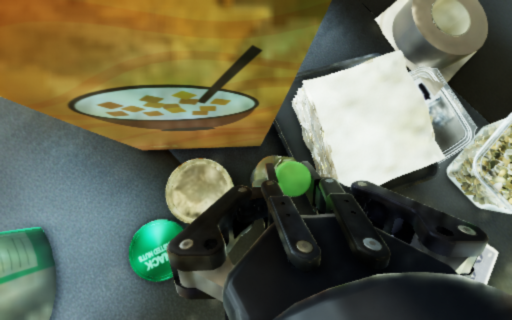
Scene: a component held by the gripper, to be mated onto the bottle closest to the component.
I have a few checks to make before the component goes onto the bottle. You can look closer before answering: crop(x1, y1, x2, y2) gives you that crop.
crop(230, 120, 330, 220)
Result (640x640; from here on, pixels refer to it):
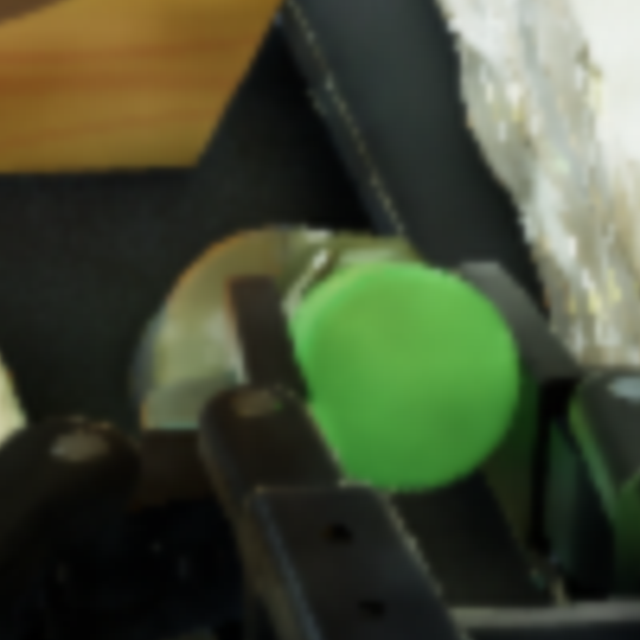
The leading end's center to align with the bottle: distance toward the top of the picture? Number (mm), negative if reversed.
6
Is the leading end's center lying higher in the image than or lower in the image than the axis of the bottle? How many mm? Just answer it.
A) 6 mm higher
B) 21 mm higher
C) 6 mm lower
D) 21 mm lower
C
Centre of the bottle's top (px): (378, 314)
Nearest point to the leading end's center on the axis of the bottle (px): (385, 311)
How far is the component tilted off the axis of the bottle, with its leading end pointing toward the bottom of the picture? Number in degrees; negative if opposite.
-9
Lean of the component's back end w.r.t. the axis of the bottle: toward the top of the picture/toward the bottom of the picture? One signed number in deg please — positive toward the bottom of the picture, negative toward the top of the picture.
9
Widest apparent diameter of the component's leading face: 206 px
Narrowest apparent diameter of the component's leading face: 202 px
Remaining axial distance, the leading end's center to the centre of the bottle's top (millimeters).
Hard to tell at this size: roughly 0 to 9 mm. A closer look would help.
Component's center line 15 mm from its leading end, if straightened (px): (417, 354)
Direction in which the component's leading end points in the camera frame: [-0.02, -0.04, 1.00]
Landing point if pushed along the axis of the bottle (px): (376, 365)
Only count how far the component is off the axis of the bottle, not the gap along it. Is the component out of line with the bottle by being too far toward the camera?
Yes
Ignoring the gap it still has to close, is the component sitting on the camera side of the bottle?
Yes
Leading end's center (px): (383, 363)
